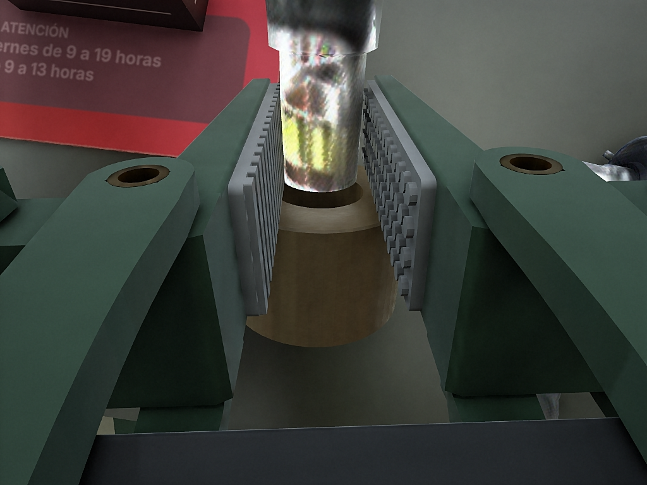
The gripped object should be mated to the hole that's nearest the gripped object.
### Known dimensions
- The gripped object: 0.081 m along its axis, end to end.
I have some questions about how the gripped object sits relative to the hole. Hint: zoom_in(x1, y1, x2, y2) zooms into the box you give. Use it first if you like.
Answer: zoom_in(190, 0, 550, 360)
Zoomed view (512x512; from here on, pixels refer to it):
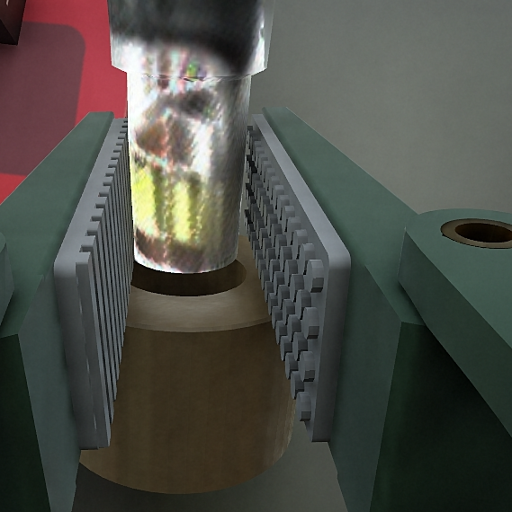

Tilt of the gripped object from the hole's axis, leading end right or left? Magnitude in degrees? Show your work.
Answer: Leading end at [183, 251]
30 mm back along its center line: [187, 82]
If it were straight, that would be at [189, 82]
The difference has a component of 1.8 px left
At about 6.01 px/mm, that's 1.8 / 6.01 = 0.3 mm
Its rear end leans asin(0.3 / 30) = 1° that way, so its leading end points right
Answer: 1° right

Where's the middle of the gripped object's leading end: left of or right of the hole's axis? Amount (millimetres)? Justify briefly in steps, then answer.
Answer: Leading end at [183, 251], hole at [181, 268]
Gap along the axis ≈ 6.0 mm
Pushed straight in, it lands at [182, 280]
Its miss has a component of 2.0 px right
Scale that way ≈ 5.03 px/mm
Offset = 2.0 / 5.03 = 0.4 mm
Answer: 0.4 mm right

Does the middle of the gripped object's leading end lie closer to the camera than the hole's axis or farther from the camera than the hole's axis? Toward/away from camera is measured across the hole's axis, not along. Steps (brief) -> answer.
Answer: Leading end at [183, 251], hole at [181, 268]
Gap along the axis ≈ 6.0 mm
Pushed straight in, it lands at [182, 280]
Its miss has a component of 12.2 px closer to the camera
Scale that way ≈ 1.94 px/mm
Offset = 12.2 / 1.94 = 6.3 mm
Answer: closer

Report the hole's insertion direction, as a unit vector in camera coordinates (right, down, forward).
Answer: [-0.04, 0.87, 0.48]

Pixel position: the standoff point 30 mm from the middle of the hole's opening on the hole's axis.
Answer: [186, 113]

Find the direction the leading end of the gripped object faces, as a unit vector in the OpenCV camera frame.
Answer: [-0.03, 0.87, 0.50]
